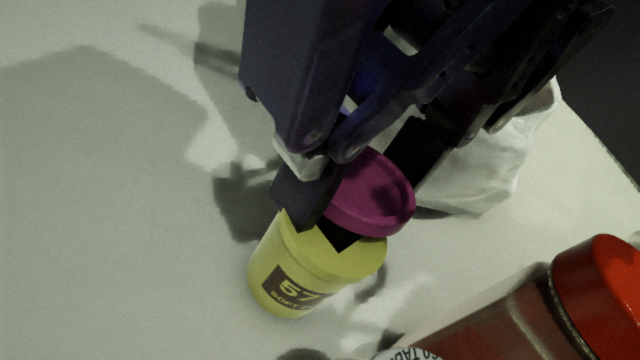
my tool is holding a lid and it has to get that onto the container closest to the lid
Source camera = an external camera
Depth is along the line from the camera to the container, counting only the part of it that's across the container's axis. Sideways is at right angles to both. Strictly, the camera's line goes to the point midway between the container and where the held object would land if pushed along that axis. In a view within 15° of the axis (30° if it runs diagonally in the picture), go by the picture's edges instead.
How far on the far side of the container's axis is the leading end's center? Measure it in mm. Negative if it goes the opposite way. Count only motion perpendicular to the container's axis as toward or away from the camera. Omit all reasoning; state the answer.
+16.1

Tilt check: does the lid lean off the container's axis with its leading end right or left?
Right

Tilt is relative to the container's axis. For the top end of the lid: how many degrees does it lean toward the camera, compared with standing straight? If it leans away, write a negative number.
-4°

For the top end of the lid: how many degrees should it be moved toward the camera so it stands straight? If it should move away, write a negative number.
+4°
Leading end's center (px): [353, 187]
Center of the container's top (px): [338, 222]
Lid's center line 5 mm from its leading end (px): [359, 179]
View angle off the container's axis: 47 degrees
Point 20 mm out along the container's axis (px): [366, 192]
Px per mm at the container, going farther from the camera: 1.8
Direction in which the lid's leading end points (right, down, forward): [-0.41, 0.70, 0.58]
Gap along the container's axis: 5.0 mm
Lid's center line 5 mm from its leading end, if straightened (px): [359, 180]
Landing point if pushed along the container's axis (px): [346, 194]
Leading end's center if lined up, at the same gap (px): [344, 215]
